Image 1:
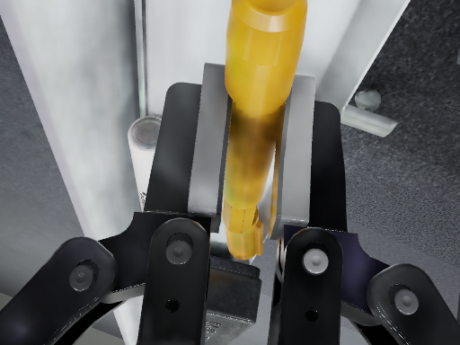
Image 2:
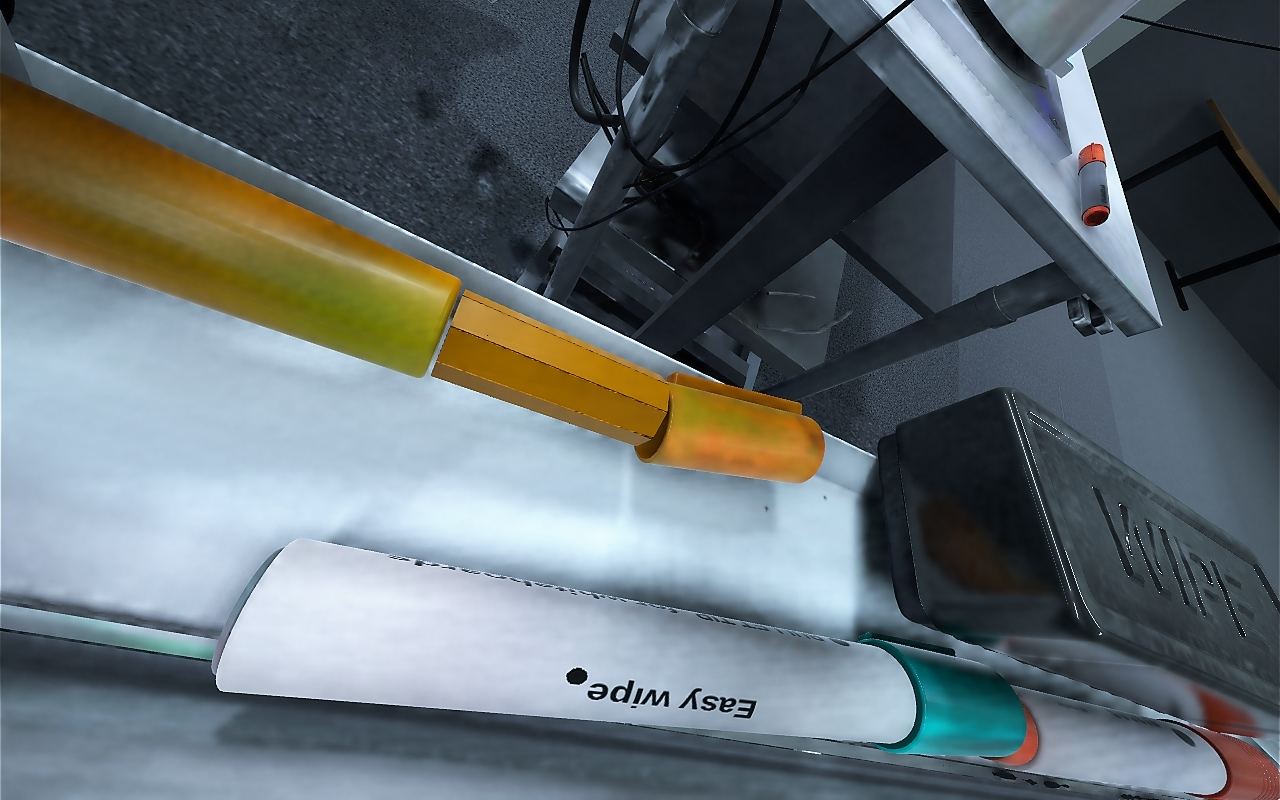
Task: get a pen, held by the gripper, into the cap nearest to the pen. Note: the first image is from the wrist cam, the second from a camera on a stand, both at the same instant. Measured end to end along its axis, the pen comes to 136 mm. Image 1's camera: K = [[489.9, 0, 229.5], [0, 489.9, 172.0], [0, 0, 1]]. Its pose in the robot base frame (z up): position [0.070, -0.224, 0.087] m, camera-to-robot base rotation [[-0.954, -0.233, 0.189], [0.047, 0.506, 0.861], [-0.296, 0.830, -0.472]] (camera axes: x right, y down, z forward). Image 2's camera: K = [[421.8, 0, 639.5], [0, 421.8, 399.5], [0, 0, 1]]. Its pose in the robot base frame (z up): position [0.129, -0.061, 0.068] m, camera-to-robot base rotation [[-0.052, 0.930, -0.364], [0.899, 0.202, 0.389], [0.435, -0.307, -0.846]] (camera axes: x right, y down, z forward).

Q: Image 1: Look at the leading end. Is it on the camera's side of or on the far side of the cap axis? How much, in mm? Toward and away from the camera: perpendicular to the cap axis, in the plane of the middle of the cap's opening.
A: 4.1 mm to the camera's side

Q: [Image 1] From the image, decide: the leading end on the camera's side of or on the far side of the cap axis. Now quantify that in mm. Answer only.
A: 4.1 mm to the camera's side

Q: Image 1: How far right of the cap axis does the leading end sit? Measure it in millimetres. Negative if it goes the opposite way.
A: -1.1

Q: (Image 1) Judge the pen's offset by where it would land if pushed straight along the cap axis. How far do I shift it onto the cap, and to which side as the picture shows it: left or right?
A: 1.1 mm to the right

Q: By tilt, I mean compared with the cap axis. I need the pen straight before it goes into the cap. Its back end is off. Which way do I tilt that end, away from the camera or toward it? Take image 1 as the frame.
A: Away from the camera.

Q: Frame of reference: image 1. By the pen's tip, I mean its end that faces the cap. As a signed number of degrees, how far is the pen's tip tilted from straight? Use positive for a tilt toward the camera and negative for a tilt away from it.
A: -7.9°

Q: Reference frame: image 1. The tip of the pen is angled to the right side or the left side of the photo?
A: It is angled to the left side.
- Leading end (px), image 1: [238, 219]
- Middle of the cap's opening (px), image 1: [240, 213]
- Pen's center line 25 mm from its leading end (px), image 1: [241, 199]
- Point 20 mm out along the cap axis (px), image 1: [238, 191]
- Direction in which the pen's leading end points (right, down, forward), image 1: [-0.03, 0.39, 0.92]
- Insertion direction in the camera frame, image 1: [0.05, 0.51, 0.86]
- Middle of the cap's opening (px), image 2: [650, 421]
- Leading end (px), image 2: [648, 410]
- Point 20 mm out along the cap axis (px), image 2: [549, 400]
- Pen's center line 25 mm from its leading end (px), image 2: [516, 358]
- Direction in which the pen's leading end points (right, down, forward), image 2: [0.84, 0.33, 0.43]
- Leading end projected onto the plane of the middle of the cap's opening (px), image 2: [660, 413]
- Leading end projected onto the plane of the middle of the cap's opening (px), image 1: [238, 221]

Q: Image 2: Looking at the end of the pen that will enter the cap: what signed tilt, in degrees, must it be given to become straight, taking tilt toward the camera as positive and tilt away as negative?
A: 3.4°

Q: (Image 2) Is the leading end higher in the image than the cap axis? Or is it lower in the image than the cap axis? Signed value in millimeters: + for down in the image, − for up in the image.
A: -1.9

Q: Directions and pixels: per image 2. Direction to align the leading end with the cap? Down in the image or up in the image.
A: Down
